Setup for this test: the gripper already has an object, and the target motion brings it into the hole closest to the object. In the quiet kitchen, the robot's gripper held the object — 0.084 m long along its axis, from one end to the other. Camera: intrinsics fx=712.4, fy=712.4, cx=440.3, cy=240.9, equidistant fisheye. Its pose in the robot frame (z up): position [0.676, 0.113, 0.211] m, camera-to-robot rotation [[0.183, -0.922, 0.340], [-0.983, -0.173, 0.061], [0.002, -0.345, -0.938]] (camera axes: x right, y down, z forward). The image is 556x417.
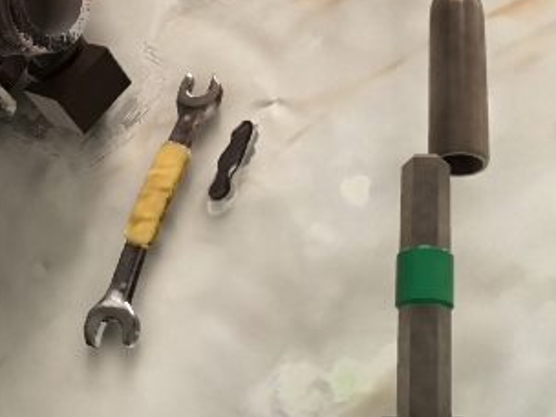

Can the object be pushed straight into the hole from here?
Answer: Not yet. Swing the object's rear end 2.2° farther from the camera, pivoting on its leading end. Shift the object 6.4 mm right and 7.2 mm farther from the camera. Then guide it straight in.

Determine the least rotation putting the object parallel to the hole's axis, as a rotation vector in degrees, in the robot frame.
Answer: [0, -2, 0]

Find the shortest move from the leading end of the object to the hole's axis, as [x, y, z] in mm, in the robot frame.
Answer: [1.3, -6.3, -7.2]

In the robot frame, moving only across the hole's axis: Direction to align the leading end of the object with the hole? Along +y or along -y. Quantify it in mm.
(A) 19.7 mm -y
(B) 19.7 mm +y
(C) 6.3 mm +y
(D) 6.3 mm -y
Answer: D
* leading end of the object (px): (426, 163)
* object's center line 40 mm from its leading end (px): (424, 374)
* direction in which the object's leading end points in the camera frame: [0.00, -0.93, 0.37]
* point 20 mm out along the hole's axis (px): (460, 260)
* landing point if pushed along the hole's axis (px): (426, 148)
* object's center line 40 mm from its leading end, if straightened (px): (424, 376)
